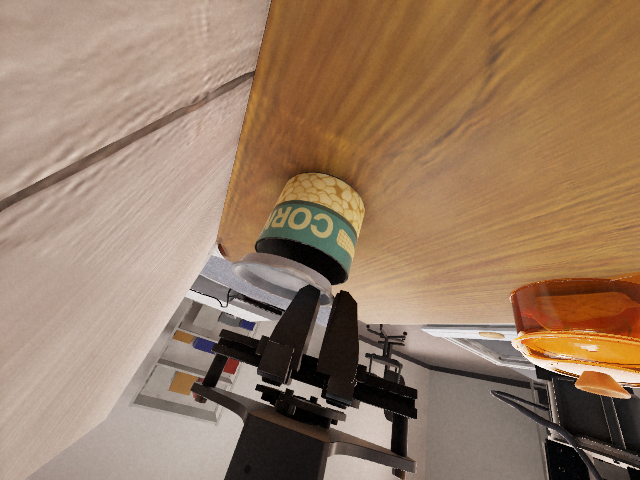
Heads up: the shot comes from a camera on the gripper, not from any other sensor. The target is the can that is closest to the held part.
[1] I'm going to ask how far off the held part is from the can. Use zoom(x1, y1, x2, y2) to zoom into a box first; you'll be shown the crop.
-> zoom(230, 160, 420, 350)
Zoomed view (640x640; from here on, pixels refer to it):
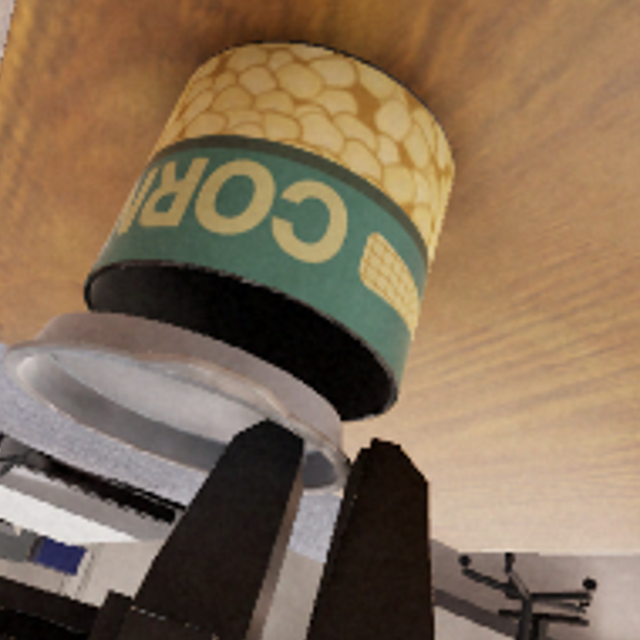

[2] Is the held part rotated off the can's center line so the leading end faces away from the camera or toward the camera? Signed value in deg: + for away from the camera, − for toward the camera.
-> -1

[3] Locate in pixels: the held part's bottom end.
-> (193, 388)

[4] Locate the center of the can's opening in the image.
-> (238, 353)

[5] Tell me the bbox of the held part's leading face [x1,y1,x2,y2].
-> [43, 310, 343, 447]

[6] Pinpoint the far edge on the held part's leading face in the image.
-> (182, 423)

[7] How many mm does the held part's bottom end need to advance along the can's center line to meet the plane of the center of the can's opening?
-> 10.0 mm

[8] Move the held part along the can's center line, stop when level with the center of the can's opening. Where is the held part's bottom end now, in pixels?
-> (212, 342)

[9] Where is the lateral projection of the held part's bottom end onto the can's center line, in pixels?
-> (220, 399)
